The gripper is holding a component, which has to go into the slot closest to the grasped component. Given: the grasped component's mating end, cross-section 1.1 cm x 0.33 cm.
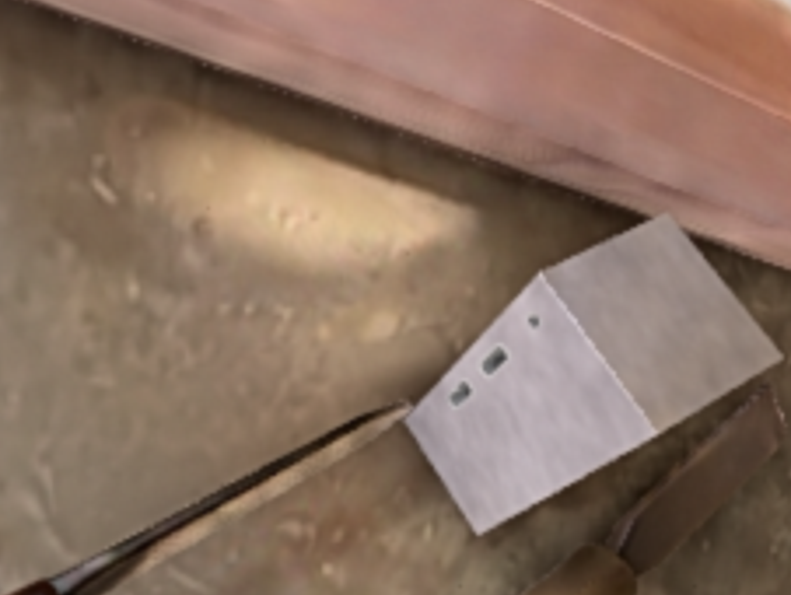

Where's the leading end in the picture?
(410, 403)
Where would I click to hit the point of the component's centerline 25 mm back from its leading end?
(322, 451)
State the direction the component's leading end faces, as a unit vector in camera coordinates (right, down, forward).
[0.84, -0.42, 0.34]
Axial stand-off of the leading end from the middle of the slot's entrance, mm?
26 mm
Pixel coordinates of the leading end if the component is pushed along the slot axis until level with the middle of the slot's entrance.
(493, 361)
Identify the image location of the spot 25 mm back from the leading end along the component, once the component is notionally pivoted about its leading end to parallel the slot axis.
(321, 449)
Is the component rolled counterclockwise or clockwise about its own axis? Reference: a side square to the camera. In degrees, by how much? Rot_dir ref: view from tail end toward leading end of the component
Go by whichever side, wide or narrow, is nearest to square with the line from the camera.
Can't tell exactly from this view: probably between 5.0° counterclockwise and 36.0° counterclockwise. I'd look again from closer, or from another side.
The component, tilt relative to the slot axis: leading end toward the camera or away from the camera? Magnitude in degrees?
0.5° toward
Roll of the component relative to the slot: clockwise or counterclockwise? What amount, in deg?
Unclear from this view: somewhere between 2.0° counterclockwise and 33.0° counterclockwise. A closer look or another angle would help.
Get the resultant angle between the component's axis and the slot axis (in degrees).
1.3
